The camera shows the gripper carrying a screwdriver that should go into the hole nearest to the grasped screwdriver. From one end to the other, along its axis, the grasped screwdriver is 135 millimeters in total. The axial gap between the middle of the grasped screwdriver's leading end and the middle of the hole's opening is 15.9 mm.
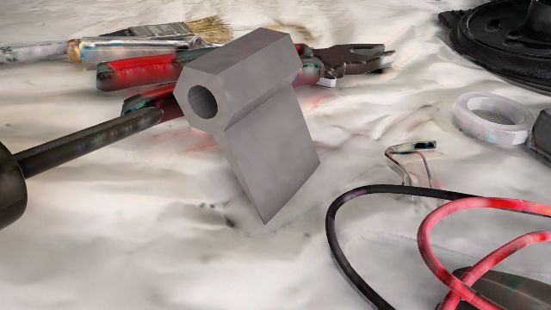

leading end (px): [162, 112]
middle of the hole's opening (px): [202, 102]
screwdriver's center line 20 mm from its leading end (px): [110, 131]
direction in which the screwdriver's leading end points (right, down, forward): [0.47, -0.34, 0.82]
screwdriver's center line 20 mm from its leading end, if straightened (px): [109, 142]
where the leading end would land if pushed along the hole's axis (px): [196, 92]
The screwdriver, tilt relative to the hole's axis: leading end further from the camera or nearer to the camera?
further
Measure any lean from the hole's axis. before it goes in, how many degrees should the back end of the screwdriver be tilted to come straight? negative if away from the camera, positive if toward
-9°
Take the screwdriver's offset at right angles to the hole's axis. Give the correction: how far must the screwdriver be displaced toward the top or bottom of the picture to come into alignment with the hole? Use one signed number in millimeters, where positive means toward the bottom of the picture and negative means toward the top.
+3.8 mm
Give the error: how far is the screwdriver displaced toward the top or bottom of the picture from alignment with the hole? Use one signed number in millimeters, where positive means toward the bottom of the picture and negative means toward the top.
-3.8 mm
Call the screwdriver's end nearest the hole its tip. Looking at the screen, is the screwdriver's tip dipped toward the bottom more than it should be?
Yes
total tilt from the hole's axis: 11°
